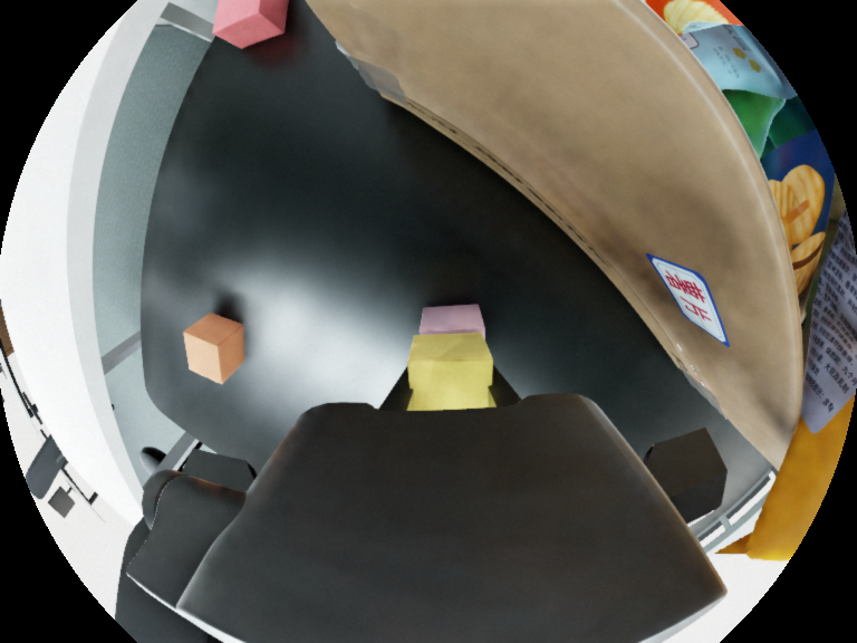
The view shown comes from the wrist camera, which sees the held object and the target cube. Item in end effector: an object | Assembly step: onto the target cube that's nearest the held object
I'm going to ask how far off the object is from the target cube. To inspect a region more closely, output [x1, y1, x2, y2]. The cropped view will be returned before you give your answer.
[360, 310, 500, 450]
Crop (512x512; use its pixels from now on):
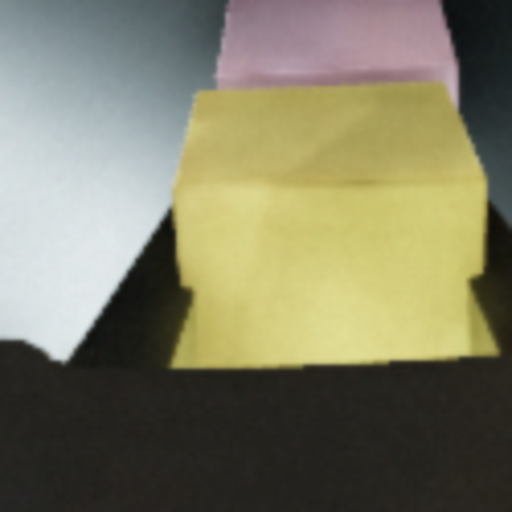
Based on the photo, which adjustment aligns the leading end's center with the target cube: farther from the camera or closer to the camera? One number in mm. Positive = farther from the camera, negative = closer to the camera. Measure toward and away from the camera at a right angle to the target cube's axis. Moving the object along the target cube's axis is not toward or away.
-0.4
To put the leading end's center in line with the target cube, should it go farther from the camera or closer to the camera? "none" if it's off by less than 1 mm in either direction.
none
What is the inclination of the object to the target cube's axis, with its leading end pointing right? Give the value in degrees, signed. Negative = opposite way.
-1
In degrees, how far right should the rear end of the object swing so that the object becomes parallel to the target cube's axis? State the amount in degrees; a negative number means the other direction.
-1
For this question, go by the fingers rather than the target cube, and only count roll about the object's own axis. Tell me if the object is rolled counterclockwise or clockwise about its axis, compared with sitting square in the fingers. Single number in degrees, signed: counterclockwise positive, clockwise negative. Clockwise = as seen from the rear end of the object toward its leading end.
0
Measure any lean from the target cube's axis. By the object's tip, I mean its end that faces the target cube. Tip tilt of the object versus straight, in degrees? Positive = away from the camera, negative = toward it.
+8°
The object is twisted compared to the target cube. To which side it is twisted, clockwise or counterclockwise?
Clockwise
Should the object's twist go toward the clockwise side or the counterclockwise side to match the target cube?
counterclockwise
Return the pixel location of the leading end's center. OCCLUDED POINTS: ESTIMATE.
(325, 197)
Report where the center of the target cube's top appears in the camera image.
(343, 175)
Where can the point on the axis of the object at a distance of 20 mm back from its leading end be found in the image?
(328, 260)
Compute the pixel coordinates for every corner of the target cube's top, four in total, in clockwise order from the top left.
(214, 76), (460, 60), (459, 263), (237, 277)
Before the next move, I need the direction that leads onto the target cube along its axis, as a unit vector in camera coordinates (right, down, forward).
[0.04, -0.41, 0.91]
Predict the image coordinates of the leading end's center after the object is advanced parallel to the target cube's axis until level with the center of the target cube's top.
(324, 179)
